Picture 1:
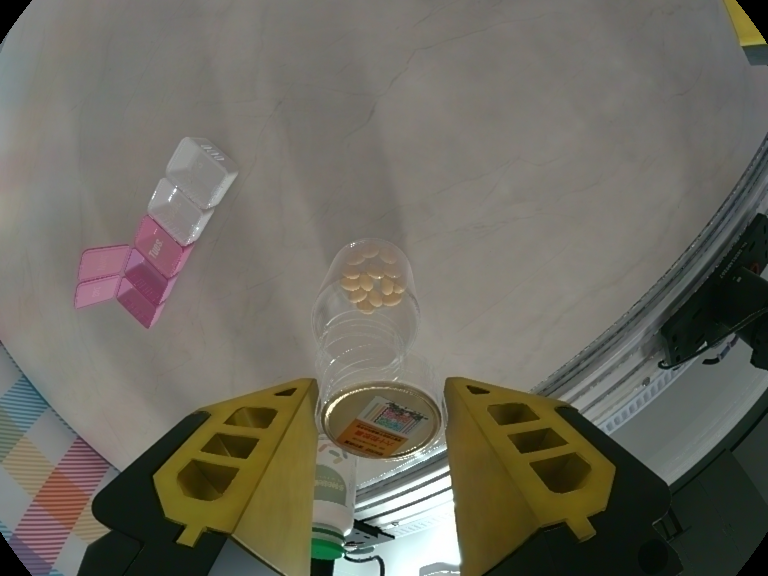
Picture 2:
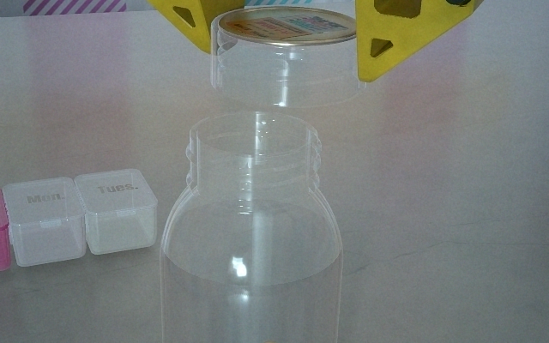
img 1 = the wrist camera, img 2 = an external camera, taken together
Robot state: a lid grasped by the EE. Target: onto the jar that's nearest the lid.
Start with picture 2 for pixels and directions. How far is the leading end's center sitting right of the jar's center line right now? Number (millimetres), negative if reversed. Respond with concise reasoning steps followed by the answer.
Leading end at [288, 82], jar at [254, 131]
Gap along the axis ≈ 14.2 mm
Pushed straight on, it lands at [286, 134]
Its miss has a component of 32.3 px right
Scale that way ≈ 3.87 px/mm
Offset = 32.3 / 3.87 = 8.3 mm
Answer: 8.3
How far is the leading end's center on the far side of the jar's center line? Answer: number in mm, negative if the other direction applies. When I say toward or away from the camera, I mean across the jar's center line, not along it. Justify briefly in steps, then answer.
Picture 2: leading end at [288, 82], jar at [254, 131]
Picture 1: leading end at [381, 391], jar at [359, 369]
Let g be the gap along the axis, d the offset away from picture 2's camera, and s the offset to the right in picture 2
s ≈ 8.3 mm
In picture 2 it looks 12.7 mm out along the axis: 0.93 g + 0.36 d - 0.01 s = 12.7
In picture 1 it looks 6.5 mm out along the axis: 0.63 g - 0.65 d - 0.41 s = 6.5
Solving: g = 14.3 mm, d = -1.4 mm
Answer: -1.4
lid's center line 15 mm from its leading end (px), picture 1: [381, 426]
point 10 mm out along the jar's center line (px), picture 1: [357, 387]
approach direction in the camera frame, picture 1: [0.01, -0.41, 0.91]
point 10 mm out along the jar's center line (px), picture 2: [254, 95]
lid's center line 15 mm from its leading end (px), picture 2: [290, 23]
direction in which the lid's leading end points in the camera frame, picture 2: [-0.03, 0.91, 0.41]
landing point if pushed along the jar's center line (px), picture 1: [382, 365]
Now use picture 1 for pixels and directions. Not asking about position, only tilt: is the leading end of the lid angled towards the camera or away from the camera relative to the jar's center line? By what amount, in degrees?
0°
